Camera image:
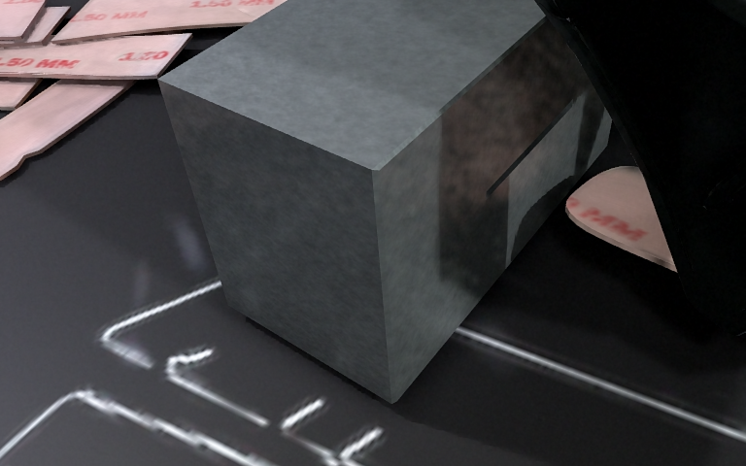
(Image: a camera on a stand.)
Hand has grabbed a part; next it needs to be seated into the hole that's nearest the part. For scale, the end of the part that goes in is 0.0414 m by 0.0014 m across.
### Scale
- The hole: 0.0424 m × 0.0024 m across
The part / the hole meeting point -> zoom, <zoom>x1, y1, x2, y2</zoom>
<zoom>420, 40, 680, 300</zoom>
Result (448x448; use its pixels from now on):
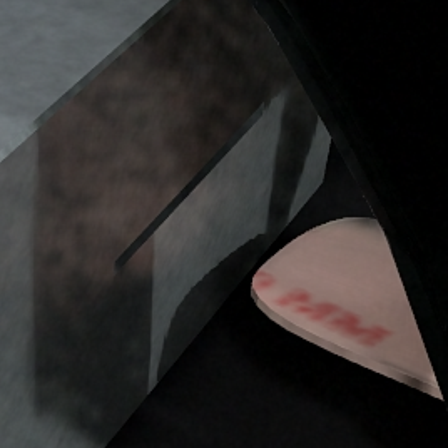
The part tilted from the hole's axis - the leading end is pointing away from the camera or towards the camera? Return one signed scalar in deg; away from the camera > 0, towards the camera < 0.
4
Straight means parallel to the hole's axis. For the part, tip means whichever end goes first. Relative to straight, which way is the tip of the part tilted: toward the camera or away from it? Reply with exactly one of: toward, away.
away
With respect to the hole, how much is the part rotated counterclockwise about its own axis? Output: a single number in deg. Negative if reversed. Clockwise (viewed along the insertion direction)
-12
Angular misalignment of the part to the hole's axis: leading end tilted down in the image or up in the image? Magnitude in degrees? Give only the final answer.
Down, 1 degree
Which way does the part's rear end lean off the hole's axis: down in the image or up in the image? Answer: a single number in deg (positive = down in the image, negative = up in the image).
-1
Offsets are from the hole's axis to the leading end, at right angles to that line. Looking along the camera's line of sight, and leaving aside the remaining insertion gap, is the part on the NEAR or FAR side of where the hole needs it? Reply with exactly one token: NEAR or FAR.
FAR
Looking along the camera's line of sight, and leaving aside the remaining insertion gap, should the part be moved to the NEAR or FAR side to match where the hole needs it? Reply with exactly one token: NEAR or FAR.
NEAR
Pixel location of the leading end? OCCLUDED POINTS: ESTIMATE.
(281, 252)
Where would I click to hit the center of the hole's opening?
(193, 183)
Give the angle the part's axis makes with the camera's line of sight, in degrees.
72 degrees
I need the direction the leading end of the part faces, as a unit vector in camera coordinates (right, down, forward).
[-0.77, -0.36, 0.53]
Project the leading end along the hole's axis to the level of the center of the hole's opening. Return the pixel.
(227, 231)
